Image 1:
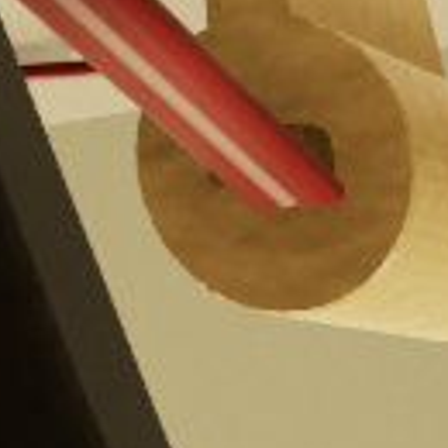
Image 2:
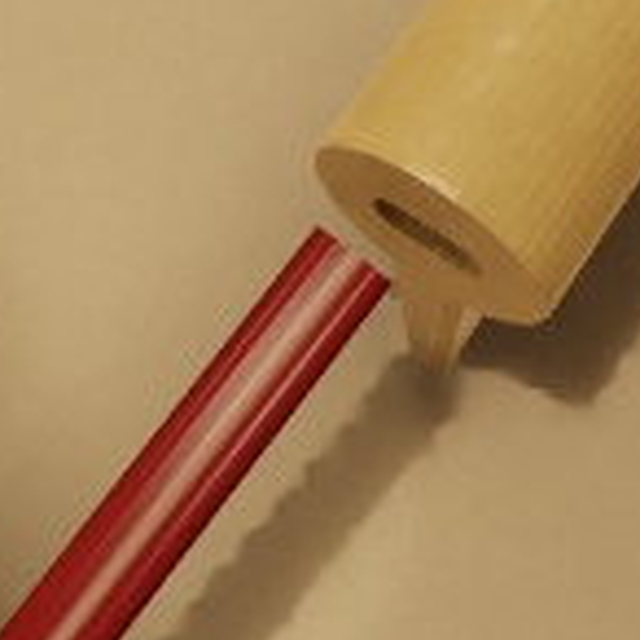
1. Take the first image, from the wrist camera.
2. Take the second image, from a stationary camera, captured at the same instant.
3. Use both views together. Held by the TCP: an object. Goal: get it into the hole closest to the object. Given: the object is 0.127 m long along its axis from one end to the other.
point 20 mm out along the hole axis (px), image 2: (243, 497)
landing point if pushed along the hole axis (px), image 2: (393, 200)
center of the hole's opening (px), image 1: (269, 159)
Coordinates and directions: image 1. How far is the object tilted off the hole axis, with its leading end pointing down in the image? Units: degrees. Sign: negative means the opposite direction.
10
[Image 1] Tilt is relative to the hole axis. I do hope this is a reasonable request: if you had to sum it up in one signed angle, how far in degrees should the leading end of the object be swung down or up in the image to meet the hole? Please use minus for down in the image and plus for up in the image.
+10°
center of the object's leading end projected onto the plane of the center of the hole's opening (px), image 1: (317, 199)
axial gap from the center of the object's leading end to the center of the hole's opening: 4.3 mm
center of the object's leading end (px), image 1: (295, 193)
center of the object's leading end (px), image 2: (354, 254)
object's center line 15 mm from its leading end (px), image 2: (203, 449)
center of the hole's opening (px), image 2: (427, 237)
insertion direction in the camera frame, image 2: [0.57, -0.74, 0.35]
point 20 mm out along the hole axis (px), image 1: (153, 124)
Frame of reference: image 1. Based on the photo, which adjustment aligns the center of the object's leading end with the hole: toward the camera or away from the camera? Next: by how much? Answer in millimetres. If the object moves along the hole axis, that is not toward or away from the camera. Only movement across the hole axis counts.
away, 3.4 mm
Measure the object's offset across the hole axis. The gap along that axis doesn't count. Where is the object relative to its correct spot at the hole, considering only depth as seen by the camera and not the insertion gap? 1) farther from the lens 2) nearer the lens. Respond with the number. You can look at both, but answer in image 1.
2
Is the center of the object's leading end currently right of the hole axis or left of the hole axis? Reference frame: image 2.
left
